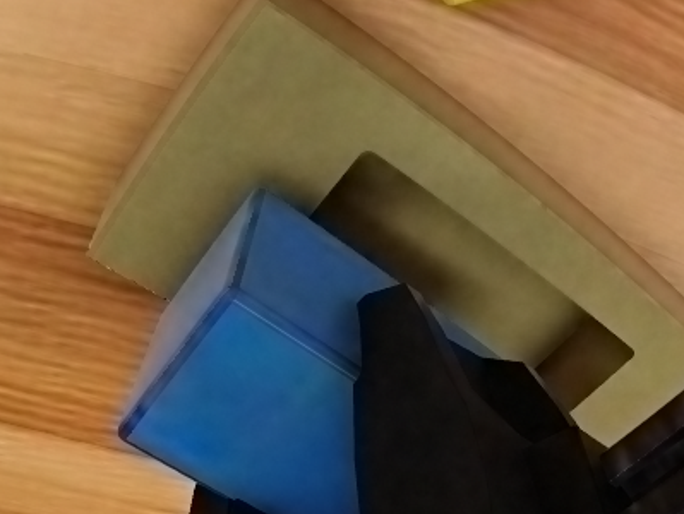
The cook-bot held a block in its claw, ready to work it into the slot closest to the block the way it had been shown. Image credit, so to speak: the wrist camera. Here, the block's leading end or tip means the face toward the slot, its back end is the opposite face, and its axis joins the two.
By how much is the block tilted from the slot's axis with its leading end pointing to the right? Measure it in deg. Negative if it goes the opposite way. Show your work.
Leading end at (367, 358)
10 mm back along its center line: (366, 398)
If it were straight, that would be at (373, 400)
The difference has a component of 6.1 px to the left
At about 6.84 px/mm, that's 6.1 / 6.84 = 0.9 mm
Its back end leans asin(0.9 / 10) = 5° that way, so its leading end points to the right
So: 5

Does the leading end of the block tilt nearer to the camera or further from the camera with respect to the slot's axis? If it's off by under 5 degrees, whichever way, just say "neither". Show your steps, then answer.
Leading end at (367, 358)
10 mm back along its center line: (366, 398)
If it were straight, that would be at (373, 400)
The difference has a component of 2.6 px nearer to the camera
At about 5.17 px/mm, that's 2.6 / 5.17 = 0.5 mm
Its back end leans asin(0.5 / 10) = 3° that way, so its leading end points further from the camera
So: neither
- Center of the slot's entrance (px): (456, 324)
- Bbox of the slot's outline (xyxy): [243, 147, 638, 456]
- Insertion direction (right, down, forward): [-0.04, -0.65, 0.76]
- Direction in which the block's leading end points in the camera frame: [0.06, -0.63, 0.77]
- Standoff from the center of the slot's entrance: 8.3 mm
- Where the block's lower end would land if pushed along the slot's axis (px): (362, 326)
